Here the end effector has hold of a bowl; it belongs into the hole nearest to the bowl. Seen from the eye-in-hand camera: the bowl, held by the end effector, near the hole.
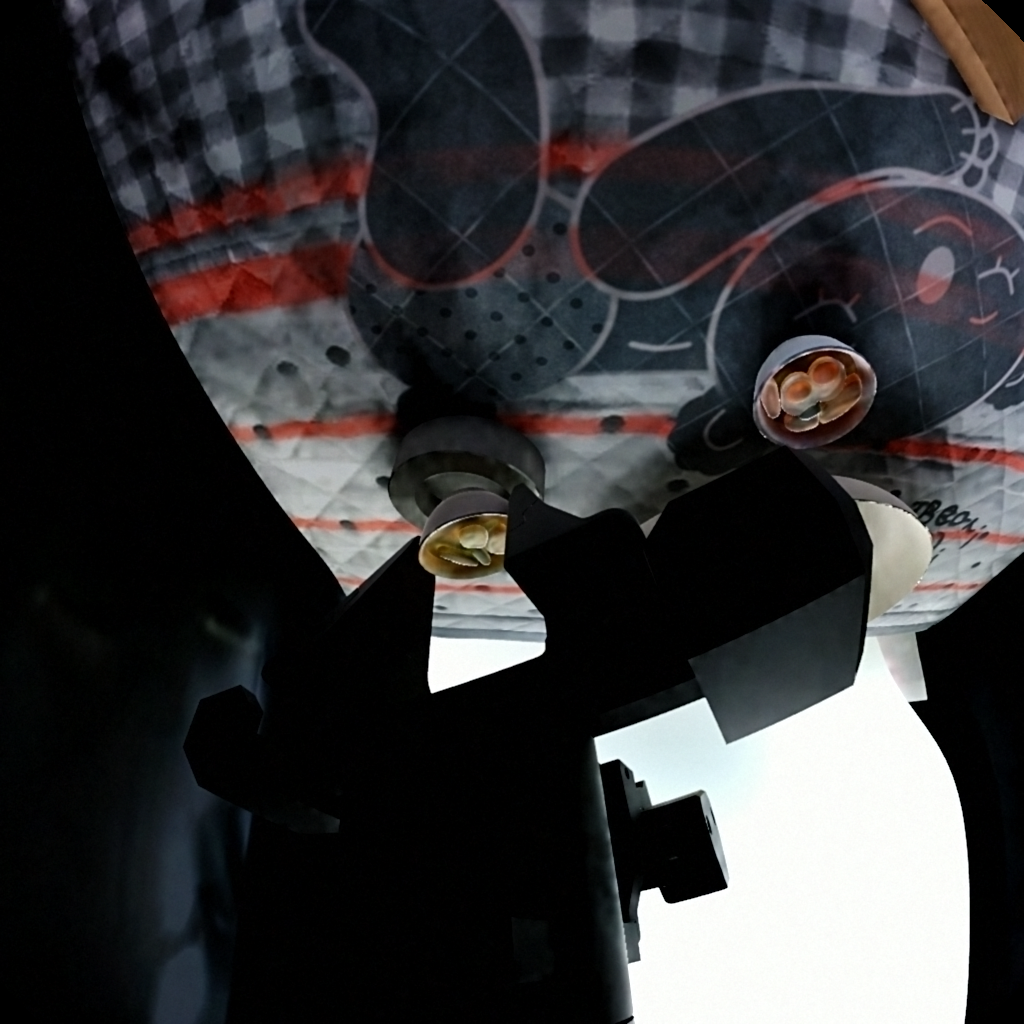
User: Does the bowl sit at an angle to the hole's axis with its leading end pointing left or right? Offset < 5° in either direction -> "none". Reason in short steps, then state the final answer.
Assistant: Leading end at [467, 505]
20 mm back along its center line: [476, 549]
If it were straight, that would be at [459, 551]
The difference has a component of 16.8 px right
At about 2.81 px/mm, that's 16.8 / 2.81 = 6.0 mm
Its tail end leans asin(6.0 / 20) = 17° that way, so its leading end points left
So: Left
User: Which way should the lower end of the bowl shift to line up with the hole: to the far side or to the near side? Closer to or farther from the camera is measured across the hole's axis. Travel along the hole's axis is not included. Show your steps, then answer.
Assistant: Leading end at [467, 505], hole at [464, 504]
Gap along the axis ≈ 4.6 mm
Pushed straight in, it lands at [468, 495]
Its miss has a component of 9.2 px to the near side
Scale that way ≈ 1.48 px/mm
Offset = 9.2 / 1.48 = 6.2 mm
So: Far side
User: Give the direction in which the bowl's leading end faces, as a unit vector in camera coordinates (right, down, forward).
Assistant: [-0.22, -0.79, 0.58]
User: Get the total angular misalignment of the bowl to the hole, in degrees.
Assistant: 18°
